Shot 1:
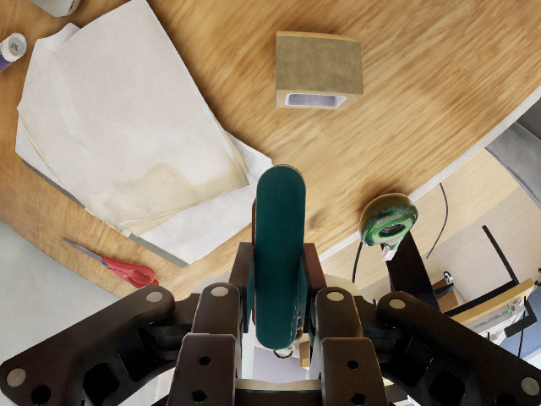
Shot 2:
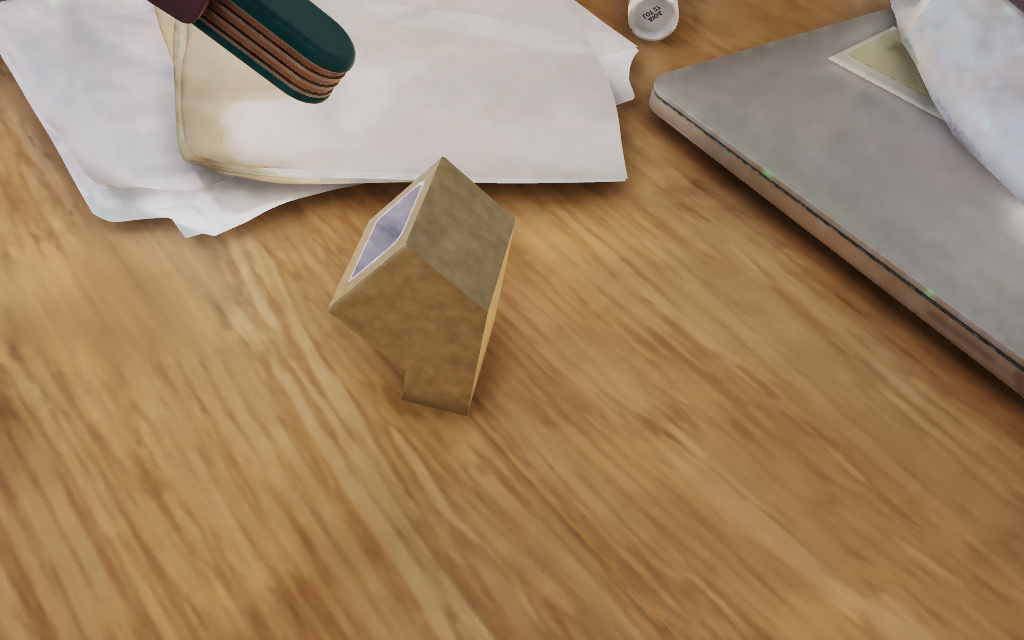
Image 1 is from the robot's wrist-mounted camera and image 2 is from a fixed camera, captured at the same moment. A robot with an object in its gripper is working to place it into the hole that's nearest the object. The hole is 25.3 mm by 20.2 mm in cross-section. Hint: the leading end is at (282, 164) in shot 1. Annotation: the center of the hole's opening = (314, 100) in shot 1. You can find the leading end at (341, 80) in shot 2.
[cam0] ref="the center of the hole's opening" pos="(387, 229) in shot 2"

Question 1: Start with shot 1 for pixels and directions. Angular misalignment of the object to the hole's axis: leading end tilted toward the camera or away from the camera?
toward
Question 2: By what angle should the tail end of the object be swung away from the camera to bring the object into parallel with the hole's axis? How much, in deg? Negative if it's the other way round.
-4
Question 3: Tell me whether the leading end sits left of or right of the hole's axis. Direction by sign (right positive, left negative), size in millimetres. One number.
-13.9
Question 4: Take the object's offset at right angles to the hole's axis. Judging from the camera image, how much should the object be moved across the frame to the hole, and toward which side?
13.9 mm toward the right
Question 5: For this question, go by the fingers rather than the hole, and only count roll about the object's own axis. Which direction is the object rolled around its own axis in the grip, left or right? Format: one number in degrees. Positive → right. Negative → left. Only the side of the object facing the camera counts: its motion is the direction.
-5
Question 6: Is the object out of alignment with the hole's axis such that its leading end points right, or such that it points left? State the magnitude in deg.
0 degrees
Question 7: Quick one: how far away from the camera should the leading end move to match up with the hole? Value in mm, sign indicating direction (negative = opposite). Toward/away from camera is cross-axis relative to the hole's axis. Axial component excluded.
16.3
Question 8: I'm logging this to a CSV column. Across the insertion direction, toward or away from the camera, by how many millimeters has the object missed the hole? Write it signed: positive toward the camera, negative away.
16.3
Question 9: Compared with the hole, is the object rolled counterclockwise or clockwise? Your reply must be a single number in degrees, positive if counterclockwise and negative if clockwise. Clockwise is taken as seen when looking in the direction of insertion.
5
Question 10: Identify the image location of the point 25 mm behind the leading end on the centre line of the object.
(281, 223)
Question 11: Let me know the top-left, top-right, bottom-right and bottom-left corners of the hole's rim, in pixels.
(289, 93), (345, 96), (335, 107), (287, 104)
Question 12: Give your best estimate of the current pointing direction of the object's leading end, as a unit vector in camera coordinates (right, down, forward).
[0.01, -0.98, -0.19]
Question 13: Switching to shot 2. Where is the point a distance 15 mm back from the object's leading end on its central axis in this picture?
(291, 41)
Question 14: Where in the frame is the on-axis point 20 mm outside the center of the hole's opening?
(326, 179)
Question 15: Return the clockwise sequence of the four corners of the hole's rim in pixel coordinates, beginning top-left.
(377, 220), (424, 180), (398, 239), (350, 279)
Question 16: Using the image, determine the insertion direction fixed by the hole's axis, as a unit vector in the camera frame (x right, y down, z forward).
[0.72, 0.59, 0.36]
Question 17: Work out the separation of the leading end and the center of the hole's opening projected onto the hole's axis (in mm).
31.9
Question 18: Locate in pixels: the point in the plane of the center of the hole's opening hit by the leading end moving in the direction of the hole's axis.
(438, 163)
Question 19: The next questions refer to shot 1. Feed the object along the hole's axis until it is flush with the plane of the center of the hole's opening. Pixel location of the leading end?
(283, 90)
